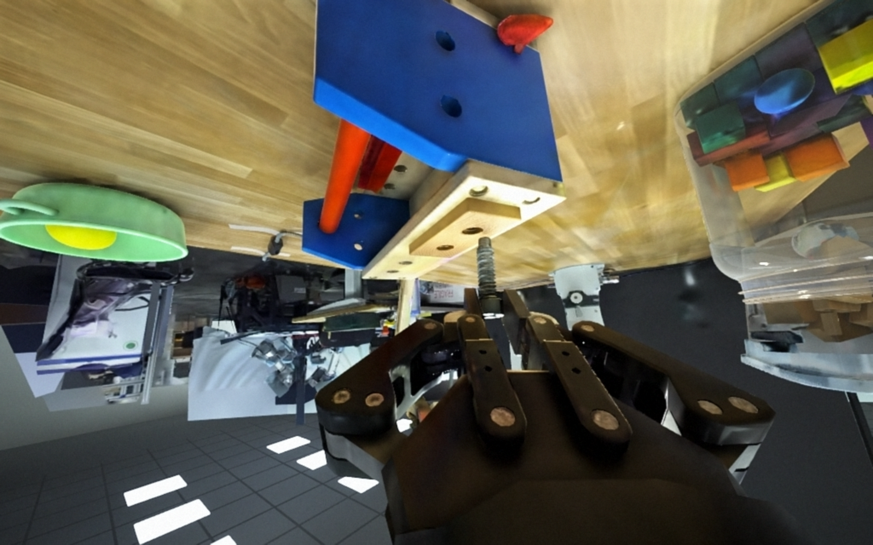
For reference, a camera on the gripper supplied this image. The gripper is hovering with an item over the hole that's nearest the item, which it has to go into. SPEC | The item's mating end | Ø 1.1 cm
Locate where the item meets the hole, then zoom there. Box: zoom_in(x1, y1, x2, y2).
zoom_in(460, 210, 560, 310)
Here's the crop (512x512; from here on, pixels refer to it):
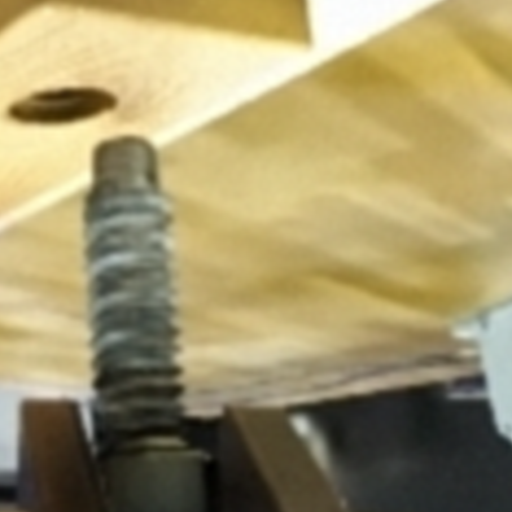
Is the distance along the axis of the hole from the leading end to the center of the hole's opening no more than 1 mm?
No
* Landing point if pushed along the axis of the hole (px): (119,112)
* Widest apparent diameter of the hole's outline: 108 px
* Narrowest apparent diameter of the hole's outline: 36 px
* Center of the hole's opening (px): (62,107)
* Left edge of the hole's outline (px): (8,114)
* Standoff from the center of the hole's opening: 4.7 mm
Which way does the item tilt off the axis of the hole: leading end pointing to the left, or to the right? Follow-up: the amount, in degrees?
2.7 degrees right
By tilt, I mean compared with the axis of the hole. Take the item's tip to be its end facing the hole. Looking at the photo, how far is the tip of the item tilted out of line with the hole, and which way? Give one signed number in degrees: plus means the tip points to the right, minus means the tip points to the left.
2.7°
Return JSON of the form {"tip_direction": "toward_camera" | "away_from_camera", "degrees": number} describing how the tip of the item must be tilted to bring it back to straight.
{"tip_direction": "toward_camera", "degrees": 5.1}
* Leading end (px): (123,146)
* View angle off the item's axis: 66.8 degrees
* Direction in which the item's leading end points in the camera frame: [-0.01, -0.96, 0.29]
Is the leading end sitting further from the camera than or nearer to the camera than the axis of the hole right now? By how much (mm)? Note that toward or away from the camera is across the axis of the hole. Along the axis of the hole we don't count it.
4.4 mm further
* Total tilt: 5.8 degrees
